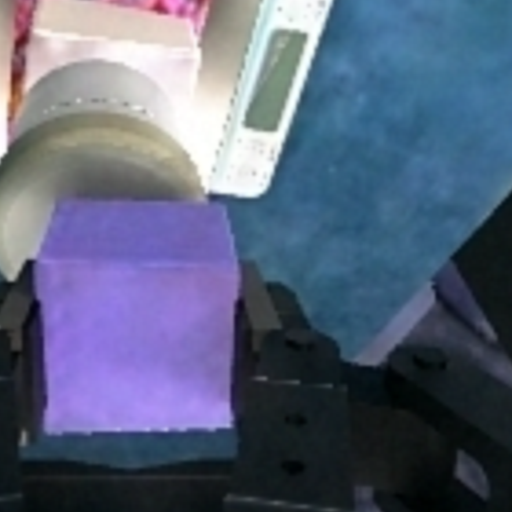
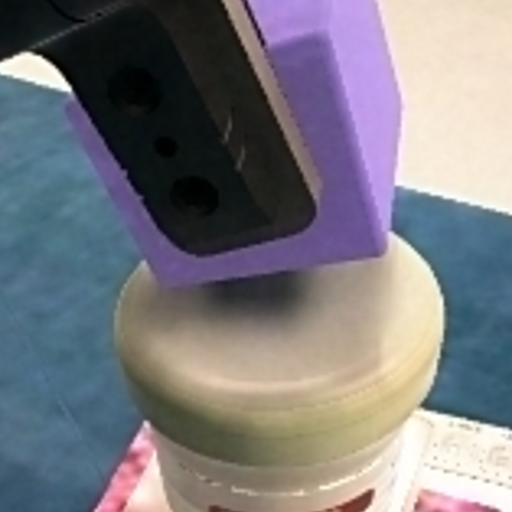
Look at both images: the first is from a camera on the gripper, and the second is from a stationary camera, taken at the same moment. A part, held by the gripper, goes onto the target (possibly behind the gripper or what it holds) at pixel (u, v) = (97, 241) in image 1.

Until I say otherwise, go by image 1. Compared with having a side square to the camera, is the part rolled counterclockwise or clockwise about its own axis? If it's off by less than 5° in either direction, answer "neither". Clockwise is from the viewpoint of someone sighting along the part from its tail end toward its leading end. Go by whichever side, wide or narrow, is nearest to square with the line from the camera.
neither
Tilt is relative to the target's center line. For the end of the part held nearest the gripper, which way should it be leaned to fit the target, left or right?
right
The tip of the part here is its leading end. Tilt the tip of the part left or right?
Left
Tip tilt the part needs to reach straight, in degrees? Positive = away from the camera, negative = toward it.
-15°
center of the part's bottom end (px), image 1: (141, 270)
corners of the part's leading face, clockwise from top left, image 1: (53, 198), (226, 196), (222, 337), (63, 339)
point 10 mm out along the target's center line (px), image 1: (97, 269)
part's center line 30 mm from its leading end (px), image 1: (139, 339)
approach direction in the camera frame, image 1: [-0.08, -0.61, 0.79]
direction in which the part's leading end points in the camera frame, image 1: [-0.02, -0.38, 0.92]
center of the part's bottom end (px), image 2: (282, 199)
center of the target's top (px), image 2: (270, 287)
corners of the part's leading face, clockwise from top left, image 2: (204, 154), (404, 106), (388, 258), (159, 294)
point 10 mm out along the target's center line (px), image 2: (269, 238)
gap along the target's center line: 10.5 mm
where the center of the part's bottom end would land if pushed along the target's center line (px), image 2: (283, 250)
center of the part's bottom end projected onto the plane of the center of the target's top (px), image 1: (139, 242)
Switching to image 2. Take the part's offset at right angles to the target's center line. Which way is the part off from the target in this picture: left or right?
right
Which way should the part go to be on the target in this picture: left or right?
left
